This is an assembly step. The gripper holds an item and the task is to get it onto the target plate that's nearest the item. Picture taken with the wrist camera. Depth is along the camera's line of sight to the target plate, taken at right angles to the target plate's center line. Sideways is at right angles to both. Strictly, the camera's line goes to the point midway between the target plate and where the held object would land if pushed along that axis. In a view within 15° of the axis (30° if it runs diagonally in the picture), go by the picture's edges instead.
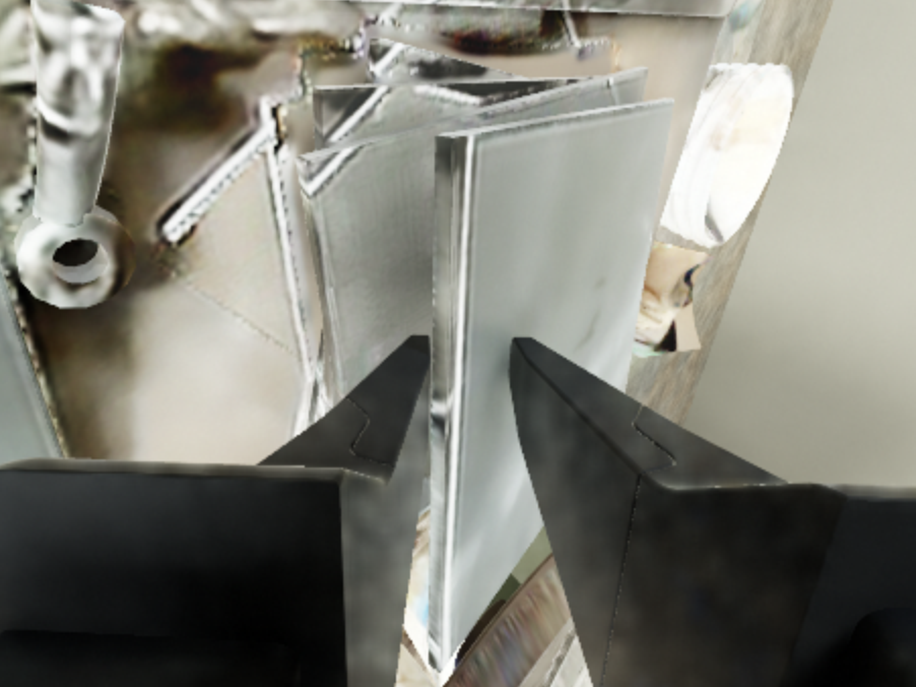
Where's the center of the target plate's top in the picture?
(513, 306)
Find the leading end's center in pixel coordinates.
(563, 334)
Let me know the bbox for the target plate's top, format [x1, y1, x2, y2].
[301, 66, 653, 557]
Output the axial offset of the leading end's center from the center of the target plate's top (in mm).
18 mm
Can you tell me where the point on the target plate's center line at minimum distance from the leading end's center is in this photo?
(563, 333)
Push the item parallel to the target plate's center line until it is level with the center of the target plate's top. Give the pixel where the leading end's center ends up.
(513, 307)
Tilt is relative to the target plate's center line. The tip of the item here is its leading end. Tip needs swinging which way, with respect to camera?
Away from the camera.
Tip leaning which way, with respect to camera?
Toward the camera.
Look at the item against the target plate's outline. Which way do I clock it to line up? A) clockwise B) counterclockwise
B
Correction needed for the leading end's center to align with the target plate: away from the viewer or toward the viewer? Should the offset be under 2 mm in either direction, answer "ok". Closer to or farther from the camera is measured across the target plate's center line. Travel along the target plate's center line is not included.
ok
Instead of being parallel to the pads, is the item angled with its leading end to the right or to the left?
left
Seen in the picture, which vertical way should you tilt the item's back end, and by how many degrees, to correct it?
Down, 9.8°
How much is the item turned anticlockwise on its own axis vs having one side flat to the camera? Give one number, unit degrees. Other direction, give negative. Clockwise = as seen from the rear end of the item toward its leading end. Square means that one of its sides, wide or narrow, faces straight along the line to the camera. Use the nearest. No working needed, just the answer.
29.9
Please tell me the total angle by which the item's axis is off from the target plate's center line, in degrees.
12.0 degrees
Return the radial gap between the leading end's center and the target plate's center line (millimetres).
1 mm
